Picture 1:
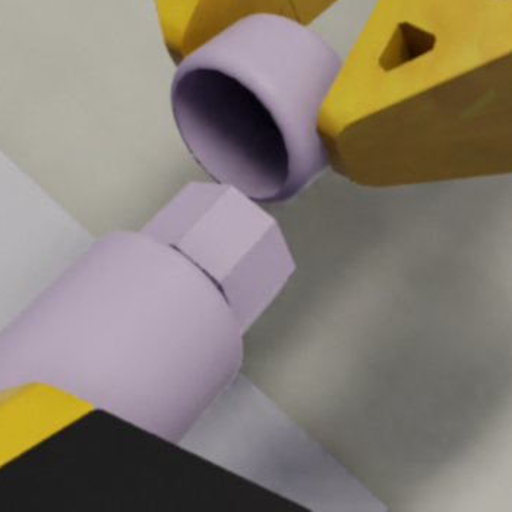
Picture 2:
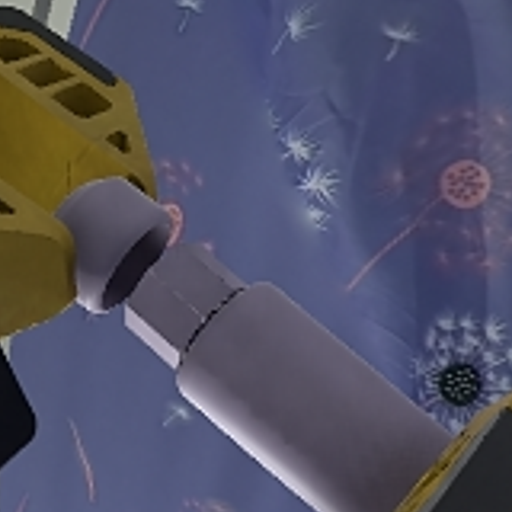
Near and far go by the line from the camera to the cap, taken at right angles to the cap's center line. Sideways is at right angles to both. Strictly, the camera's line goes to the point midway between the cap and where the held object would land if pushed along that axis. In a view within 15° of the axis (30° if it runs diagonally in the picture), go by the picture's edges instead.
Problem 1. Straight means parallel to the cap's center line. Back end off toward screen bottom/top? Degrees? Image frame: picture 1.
Toward screen bottom, 5°

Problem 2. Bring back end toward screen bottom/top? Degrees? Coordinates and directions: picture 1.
Toward screen top, 5°

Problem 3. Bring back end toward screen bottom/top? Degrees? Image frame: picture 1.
Toward screen top, 5°

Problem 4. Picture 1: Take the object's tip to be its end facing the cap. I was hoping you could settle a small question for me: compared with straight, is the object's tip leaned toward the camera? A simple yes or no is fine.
No

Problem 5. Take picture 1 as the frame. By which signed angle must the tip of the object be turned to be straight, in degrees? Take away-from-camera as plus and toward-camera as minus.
-3°

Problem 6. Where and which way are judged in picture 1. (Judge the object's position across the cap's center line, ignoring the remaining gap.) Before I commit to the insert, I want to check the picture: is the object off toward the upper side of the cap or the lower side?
It's off toward the lower side in the picture.

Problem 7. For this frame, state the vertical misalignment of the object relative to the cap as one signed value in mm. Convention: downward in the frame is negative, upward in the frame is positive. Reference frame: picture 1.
-9.9 mm

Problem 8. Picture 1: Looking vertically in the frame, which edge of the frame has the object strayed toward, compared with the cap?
The bottom edge
